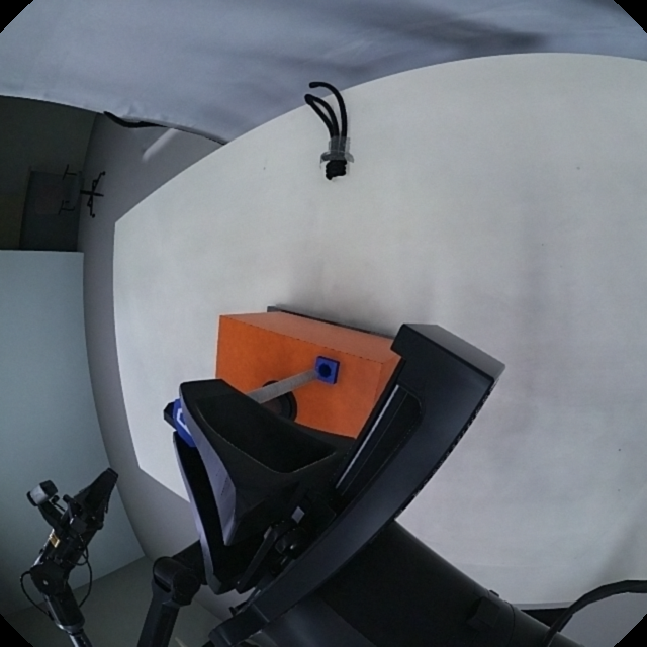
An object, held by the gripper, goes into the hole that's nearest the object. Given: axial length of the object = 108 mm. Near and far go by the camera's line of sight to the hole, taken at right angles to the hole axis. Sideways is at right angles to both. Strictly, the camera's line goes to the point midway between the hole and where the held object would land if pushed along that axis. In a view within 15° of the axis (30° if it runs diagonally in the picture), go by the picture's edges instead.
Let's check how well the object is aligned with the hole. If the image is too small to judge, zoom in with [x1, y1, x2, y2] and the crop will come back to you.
[280, 310, 390, 420]
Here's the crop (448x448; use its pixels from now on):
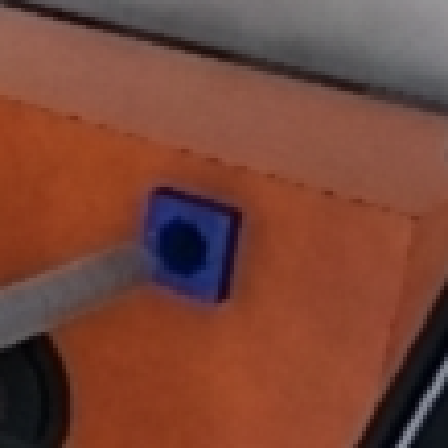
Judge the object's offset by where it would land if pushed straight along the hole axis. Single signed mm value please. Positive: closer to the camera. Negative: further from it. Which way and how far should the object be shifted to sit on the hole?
1.9
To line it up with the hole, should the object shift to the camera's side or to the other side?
the camera's side
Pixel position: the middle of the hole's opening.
[182, 247]
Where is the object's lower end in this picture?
[142, 261]
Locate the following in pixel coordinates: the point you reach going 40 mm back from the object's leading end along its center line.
[2, 318]
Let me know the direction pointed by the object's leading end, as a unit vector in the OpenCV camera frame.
[0.49, -0.07, 0.87]
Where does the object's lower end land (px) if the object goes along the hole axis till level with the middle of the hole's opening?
[173, 249]
